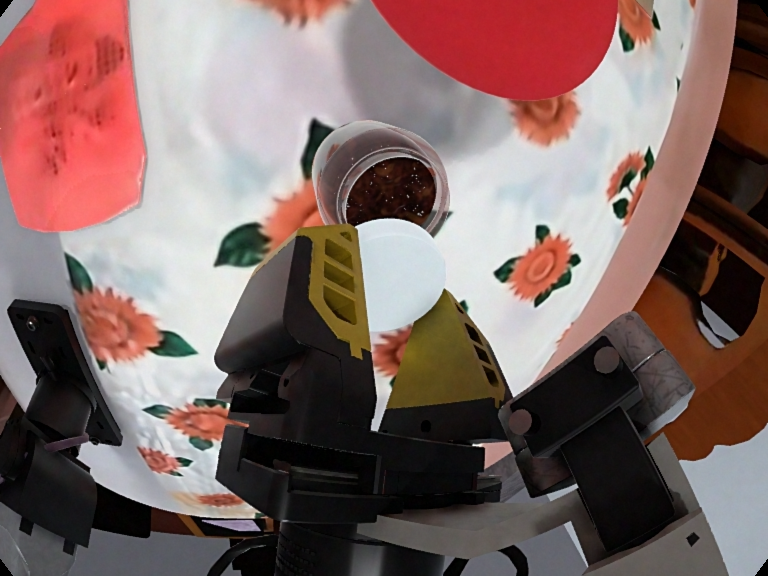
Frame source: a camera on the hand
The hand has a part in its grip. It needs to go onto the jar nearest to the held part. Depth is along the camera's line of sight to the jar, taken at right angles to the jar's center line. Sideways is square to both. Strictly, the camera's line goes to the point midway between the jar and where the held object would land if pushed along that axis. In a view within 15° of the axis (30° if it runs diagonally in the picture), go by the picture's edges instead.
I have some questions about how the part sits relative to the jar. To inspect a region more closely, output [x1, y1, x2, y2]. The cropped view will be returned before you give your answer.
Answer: [210, 60, 520, 370]
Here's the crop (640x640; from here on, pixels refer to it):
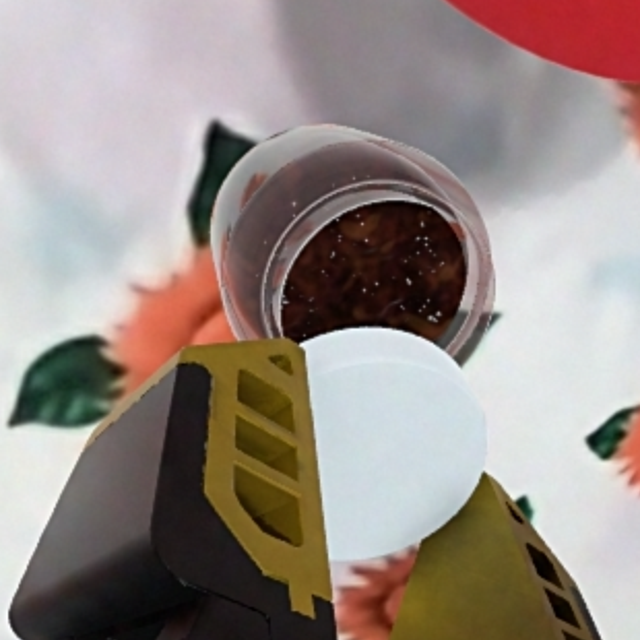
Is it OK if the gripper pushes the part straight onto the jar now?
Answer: Not yet. Tilt the part's rear end 6° to the right, pivoting on its leading end. Move the part 22.2 mm to the right and 20.4 mm toward the viewer. Then guide it straight on.
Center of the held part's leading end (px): (355, 439)
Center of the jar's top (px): (389, 307)
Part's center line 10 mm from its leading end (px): (364, 468)
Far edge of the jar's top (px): (439, 391)
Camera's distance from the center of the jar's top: 14.4 cm
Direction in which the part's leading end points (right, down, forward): [-0.20, -0.63, 0.75]
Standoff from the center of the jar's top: 5.4 mm
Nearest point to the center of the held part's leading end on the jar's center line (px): (397, 317)
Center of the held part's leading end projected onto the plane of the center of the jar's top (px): (349, 427)
